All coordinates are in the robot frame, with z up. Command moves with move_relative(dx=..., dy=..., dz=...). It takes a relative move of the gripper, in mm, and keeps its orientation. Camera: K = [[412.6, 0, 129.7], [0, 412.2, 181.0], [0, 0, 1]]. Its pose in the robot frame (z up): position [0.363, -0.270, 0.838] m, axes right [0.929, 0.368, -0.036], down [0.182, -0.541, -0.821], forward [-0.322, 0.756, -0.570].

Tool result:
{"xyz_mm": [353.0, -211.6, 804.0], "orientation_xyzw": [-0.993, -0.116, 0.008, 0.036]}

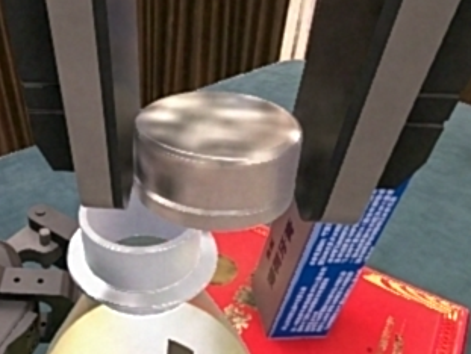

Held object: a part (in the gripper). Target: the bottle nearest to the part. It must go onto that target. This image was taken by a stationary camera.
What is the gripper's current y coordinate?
-211.6 mm

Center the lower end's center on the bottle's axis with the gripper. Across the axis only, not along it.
move_relative(dx=-13.3, dy=-0.9, dz=0.0)

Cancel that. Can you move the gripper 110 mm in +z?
move_relative(dx=0.0, dy=0.0, dz=110.0)
